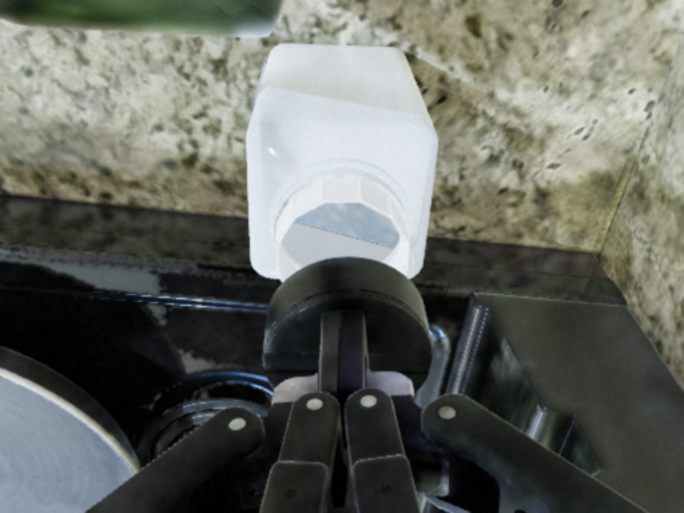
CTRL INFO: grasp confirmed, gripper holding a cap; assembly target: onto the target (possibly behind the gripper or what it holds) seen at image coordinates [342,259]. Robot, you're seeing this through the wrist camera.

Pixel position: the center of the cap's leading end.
(345, 320)
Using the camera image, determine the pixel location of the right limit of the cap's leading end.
(425, 315)
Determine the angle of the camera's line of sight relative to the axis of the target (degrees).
32
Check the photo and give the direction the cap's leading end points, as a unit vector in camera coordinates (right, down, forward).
[-0.04, -0.58, 0.82]
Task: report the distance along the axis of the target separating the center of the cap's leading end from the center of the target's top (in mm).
17.1
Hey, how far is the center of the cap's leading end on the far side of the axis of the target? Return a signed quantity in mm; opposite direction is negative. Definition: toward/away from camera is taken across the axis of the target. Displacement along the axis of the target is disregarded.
14.5
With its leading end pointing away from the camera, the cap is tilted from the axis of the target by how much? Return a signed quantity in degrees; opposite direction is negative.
-4
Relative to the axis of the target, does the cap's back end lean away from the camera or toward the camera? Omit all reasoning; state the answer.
Away
